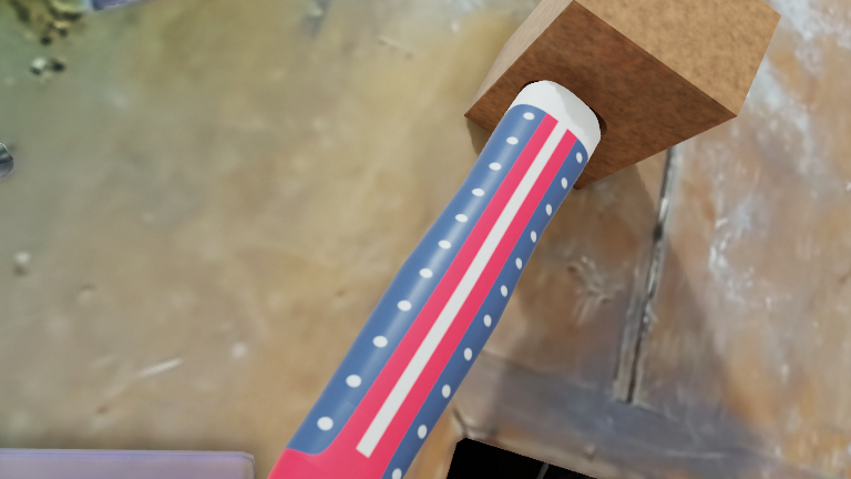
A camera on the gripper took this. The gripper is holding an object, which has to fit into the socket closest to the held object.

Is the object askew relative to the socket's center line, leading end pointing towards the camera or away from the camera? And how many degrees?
Away, 15°
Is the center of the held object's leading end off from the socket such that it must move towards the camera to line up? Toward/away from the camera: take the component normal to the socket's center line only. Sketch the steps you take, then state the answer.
Leading end at (563, 109), socket at (561, 112)
Gap along the axis ≈ 9.8 mm
Pushed straight in, it lands at (575, 87)
Its miss has a component of 28.9 px towards the camera
Scale that way ≈ 1.55 px/mm
Offset = 28.9 / 1.55 = 18.6 mm
=> No
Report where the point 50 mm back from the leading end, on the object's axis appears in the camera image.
(498, 212)
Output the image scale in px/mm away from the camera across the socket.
1.4
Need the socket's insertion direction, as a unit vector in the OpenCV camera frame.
[0.47, -0.84, 0.27]
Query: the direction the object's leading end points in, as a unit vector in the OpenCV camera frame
[0.50, -0.71, 0.50]
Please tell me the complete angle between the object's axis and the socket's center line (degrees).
15°
